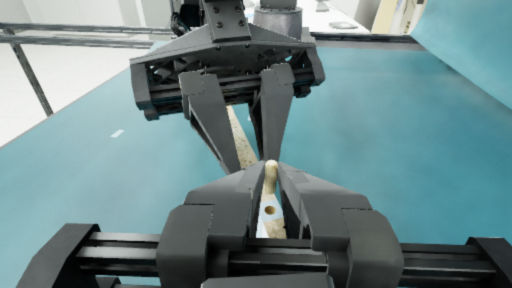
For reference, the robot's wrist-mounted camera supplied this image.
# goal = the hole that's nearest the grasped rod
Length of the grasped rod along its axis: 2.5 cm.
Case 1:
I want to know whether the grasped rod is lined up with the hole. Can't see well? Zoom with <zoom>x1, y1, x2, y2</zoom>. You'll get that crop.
<zoom>210, 140, 310, 240</zoom>
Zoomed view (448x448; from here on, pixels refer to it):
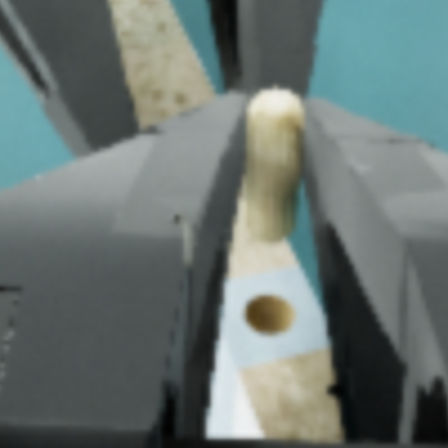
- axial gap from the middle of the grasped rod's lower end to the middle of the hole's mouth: 13.7 mm
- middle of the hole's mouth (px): (269, 314)
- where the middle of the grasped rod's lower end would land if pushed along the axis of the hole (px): (266, 290)
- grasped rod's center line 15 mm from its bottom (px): (274, 155)
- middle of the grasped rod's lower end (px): (269, 228)
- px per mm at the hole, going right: 6.5
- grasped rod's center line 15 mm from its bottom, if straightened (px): (273, 154)
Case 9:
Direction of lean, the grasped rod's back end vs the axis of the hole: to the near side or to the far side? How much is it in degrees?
1° to the near side
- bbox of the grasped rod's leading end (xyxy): [243, 209, 296, 248]
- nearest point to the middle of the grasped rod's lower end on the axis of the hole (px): (272, 252)
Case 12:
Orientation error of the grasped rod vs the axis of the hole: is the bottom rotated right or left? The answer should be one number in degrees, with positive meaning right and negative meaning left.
0
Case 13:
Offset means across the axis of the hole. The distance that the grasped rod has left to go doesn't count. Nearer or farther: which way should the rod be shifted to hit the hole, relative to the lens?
Nearer
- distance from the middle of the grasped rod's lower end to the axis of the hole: 4.9 mm
